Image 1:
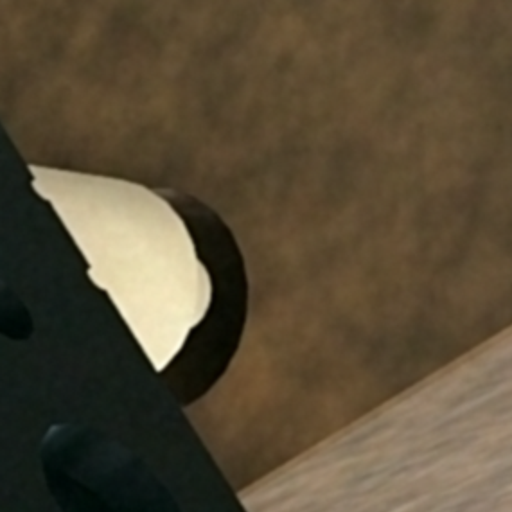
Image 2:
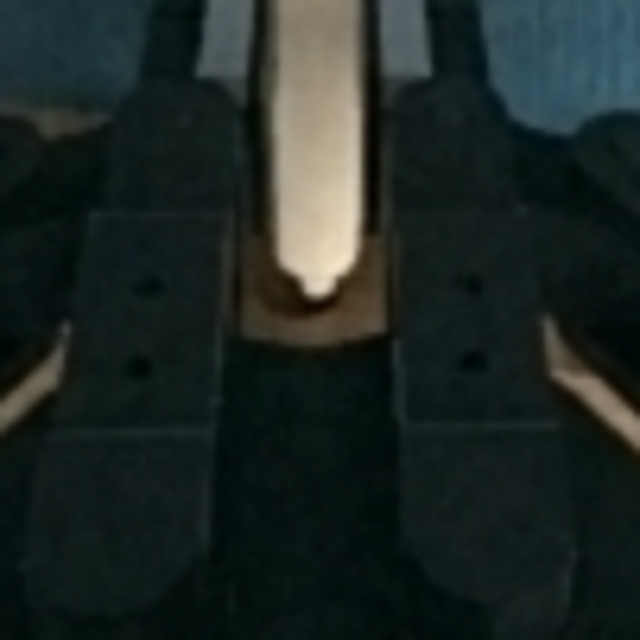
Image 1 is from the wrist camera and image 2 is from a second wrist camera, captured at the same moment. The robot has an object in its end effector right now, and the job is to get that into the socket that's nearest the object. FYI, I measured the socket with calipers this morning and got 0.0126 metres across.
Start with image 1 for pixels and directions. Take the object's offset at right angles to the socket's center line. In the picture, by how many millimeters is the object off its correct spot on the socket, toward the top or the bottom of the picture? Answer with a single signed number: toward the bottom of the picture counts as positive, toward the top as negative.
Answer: -1 mm
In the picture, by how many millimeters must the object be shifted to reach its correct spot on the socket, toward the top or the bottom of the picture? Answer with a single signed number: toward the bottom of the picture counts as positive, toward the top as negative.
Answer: +1 mm
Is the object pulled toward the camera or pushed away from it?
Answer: pulled
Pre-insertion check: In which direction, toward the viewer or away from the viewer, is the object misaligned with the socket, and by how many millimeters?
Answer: Toward the viewer, 3 mm
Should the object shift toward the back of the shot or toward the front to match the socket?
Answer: Toward the back
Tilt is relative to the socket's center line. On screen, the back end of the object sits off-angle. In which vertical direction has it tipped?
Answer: Down
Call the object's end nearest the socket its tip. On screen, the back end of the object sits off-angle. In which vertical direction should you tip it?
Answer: Up
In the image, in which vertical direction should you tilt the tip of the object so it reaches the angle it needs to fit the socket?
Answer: Down
